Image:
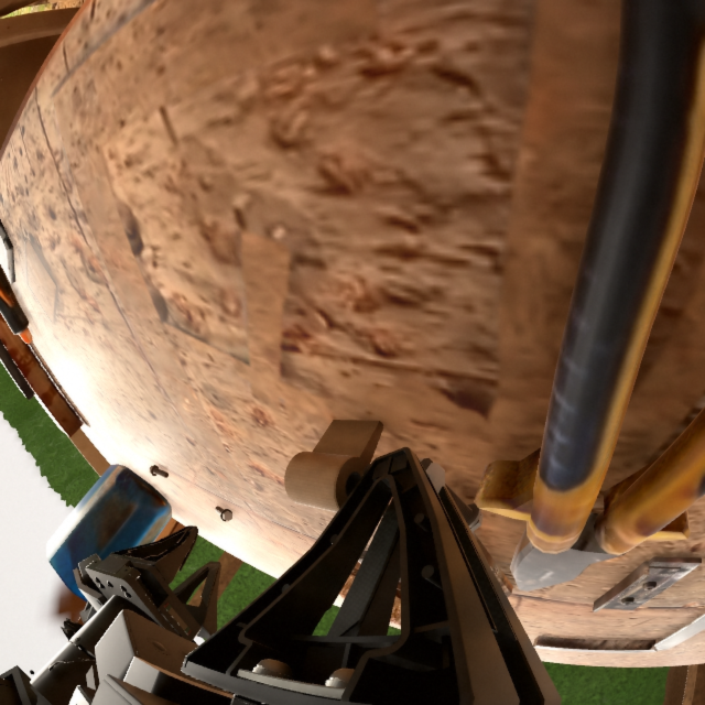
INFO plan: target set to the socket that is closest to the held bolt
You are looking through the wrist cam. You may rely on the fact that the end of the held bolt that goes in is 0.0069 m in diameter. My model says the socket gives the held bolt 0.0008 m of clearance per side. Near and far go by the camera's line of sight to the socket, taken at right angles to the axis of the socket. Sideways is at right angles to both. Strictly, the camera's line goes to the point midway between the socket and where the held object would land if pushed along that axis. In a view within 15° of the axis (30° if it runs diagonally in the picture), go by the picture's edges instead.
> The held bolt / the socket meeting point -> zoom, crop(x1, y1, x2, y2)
crop(310, 420, 450, 560)
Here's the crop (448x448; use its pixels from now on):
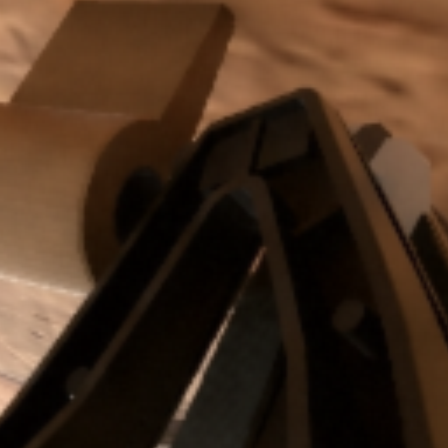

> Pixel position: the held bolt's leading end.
[186, 172]

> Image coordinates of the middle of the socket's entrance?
[141, 211]

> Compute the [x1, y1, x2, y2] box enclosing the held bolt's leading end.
[165, 140, 205, 204]

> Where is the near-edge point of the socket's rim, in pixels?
[116, 209]

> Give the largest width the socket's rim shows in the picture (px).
83 px

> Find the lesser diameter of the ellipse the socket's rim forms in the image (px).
48 px

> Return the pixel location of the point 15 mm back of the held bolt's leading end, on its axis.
[307, 186]

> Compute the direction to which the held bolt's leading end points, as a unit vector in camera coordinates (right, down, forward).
[-0.76, 0.11, 0.64]

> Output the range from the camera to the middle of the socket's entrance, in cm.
11.6 cm

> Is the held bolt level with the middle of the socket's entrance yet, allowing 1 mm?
yes

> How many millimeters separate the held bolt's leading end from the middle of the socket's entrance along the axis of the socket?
0 mm

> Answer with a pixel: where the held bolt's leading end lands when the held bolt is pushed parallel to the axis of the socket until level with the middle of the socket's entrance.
[183, 172]

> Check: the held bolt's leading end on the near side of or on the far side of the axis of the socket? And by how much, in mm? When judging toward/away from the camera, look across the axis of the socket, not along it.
far side, 7 mm

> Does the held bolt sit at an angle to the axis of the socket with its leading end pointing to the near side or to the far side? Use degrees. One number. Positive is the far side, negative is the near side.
5
